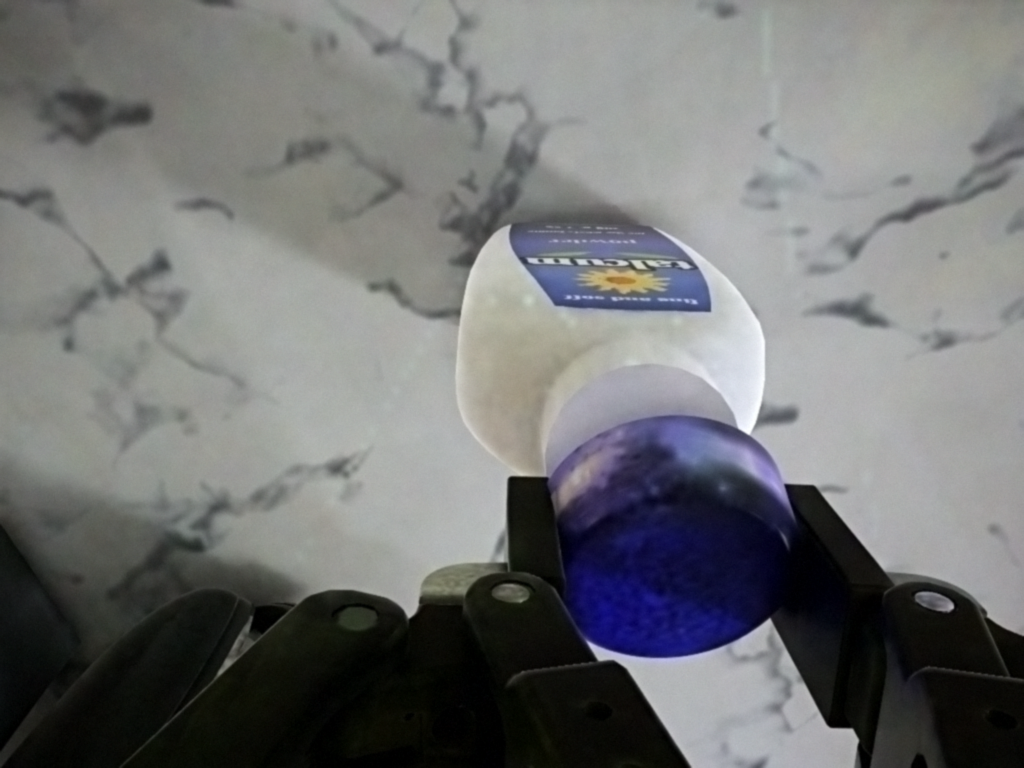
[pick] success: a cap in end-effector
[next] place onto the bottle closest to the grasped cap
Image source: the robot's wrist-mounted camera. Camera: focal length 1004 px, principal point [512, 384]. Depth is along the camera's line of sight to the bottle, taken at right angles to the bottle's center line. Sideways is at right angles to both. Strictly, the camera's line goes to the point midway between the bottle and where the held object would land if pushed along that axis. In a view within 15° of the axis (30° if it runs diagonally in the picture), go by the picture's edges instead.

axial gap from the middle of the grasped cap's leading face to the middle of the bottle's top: 20.6 mm
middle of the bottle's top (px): [643, 457]

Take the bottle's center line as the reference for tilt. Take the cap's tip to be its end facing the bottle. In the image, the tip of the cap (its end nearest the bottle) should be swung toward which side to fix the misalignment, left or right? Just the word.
left

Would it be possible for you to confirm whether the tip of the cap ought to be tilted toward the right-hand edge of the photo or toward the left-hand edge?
It ought to be tilted toward the left-hand edge.
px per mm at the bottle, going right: 5.5

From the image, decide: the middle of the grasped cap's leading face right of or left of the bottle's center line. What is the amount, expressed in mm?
left, 0.5 mm

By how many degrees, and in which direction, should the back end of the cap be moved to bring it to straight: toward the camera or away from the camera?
17°, toward the camera
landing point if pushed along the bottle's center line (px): [641, 460]

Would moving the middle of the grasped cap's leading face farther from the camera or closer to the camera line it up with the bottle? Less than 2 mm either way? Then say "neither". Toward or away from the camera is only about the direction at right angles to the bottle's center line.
neither

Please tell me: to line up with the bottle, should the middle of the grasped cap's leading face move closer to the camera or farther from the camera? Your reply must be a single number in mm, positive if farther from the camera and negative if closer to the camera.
-0.4
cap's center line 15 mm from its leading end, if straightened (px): [676, 551]
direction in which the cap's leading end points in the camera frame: [-0.02, -0.60, 0.80]
